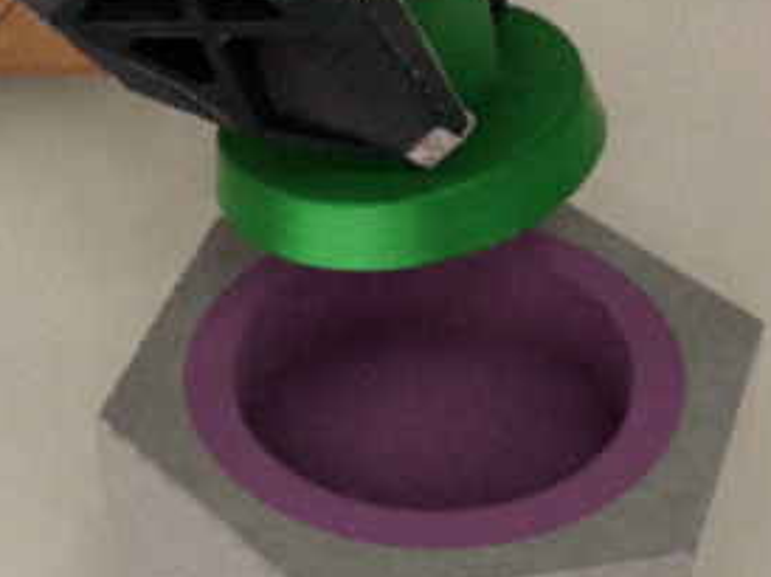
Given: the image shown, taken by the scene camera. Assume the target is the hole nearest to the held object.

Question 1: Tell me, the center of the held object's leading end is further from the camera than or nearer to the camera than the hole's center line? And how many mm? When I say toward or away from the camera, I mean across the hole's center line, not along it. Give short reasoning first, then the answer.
Leading end at (406, 150), hole at (430, 367)
Gap along the axis ≈ 20.8 mm
Pushed straight in, it lands at (406, 299)
Its miss has a component of 68.0 px further from the camera
Scale that way ≈ 5.96 px/mm
Offset = 68.0 / 5.96 = 11.4 mm
So: further, 11.4 mm
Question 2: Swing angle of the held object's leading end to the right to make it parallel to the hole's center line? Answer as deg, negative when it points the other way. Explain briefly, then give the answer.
Leading end at (406, 150)
10 mm back along its center line: (391, 72)
If it were straight, that would be at (406, 72)
The difference has a component of 15.2 px to the left
At about 9.76 px/mm, that's 15.2 / 9.76 = 1.6 mm
Its rear end leans asin(1.6 / 10) = 9° that way, so its leading end points to the right
So: -9
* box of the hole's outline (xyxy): [231, 242, 633, 511]
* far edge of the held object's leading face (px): (408, 44)
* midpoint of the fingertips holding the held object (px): (475, 78)
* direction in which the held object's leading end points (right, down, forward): [0.25, 0.75, 0.61]
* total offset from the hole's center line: 11.7 mm
